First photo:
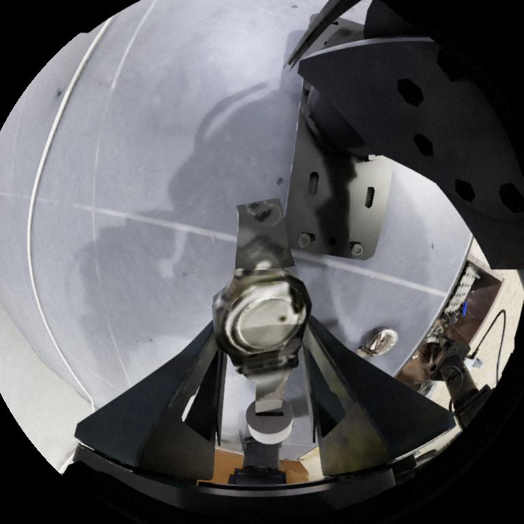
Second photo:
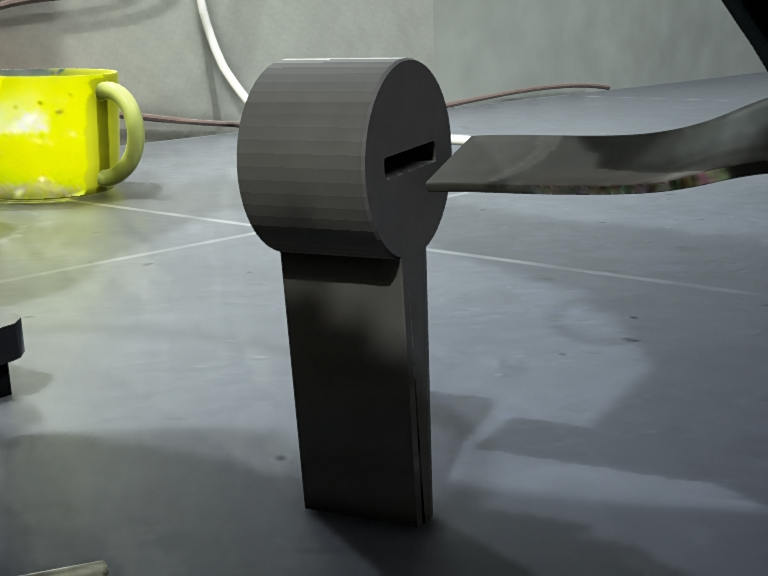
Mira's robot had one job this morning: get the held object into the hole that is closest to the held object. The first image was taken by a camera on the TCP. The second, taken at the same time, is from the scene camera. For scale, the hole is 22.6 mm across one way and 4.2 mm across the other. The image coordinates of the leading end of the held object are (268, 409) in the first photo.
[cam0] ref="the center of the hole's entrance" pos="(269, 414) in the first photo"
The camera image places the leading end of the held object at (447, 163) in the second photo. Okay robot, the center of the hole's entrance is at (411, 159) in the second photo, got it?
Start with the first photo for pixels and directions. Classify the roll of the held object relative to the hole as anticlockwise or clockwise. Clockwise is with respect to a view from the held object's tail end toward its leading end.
Anticlockwise
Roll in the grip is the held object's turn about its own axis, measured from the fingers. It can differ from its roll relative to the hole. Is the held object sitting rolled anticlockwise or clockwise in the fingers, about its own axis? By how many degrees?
12° anticlockwise
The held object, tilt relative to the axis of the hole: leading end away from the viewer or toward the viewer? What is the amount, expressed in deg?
0°
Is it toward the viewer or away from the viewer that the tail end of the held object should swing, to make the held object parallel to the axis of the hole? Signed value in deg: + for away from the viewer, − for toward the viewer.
0
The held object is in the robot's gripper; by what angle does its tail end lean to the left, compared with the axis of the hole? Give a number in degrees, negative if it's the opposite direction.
0
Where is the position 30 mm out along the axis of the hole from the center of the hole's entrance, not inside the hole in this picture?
(268, 396)
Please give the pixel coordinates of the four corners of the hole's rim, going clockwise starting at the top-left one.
(255, 411), (283, 411), (283, 416), (255, 415)
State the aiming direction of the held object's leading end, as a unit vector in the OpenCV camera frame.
[0.05, 0.93, 0.35]
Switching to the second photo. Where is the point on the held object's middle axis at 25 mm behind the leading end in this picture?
(574, 165)
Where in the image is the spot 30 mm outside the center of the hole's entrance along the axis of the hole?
(561, 163)
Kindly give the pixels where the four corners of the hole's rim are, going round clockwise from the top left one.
(383, 158), (435, 139), (436, 161), (385, 181)
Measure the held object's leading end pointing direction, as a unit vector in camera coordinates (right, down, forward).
[-0.89, -0.06, 0.46]
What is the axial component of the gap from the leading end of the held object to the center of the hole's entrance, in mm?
7.3
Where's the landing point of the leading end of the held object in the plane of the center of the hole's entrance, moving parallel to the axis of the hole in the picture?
(412, 162)
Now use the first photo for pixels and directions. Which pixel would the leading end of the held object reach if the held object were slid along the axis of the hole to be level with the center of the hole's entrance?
(268, 413)
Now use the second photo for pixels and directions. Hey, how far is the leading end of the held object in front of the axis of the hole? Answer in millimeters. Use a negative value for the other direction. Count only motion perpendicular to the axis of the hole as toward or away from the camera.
-0.5
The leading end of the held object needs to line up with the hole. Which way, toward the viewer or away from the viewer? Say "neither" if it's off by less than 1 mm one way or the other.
neither
